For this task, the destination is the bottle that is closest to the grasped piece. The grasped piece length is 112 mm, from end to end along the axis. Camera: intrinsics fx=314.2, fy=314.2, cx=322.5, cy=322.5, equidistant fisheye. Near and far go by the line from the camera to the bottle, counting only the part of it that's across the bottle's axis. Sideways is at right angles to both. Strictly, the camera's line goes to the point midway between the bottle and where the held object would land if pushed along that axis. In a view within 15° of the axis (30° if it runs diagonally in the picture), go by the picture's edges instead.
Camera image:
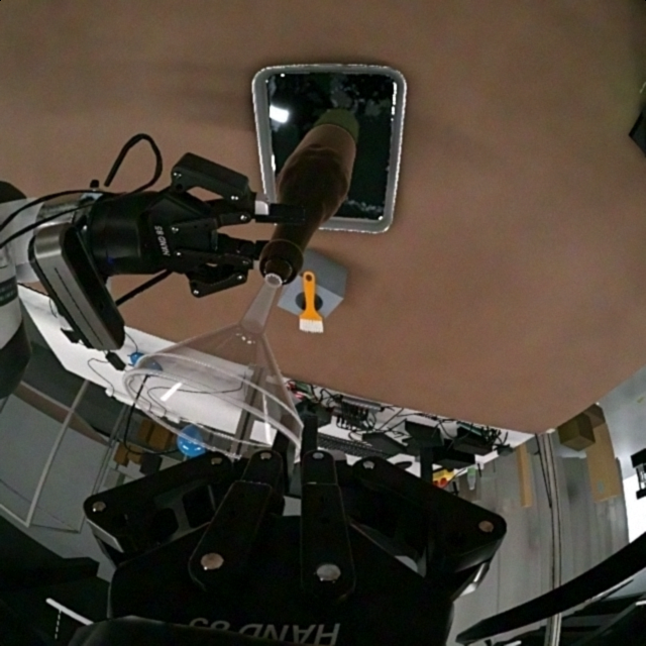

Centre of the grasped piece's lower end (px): [273, 280]
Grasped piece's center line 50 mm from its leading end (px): [247, 334]
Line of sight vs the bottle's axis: 42 deg
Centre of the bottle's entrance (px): [277, 270]
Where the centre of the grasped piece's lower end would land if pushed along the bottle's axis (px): [278, 268]

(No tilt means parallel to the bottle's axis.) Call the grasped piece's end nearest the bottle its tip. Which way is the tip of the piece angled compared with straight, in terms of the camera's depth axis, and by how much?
Toward the camera, 2°

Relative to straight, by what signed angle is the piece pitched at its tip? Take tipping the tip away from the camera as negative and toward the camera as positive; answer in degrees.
+2°

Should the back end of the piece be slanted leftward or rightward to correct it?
It should be slanted rightward.
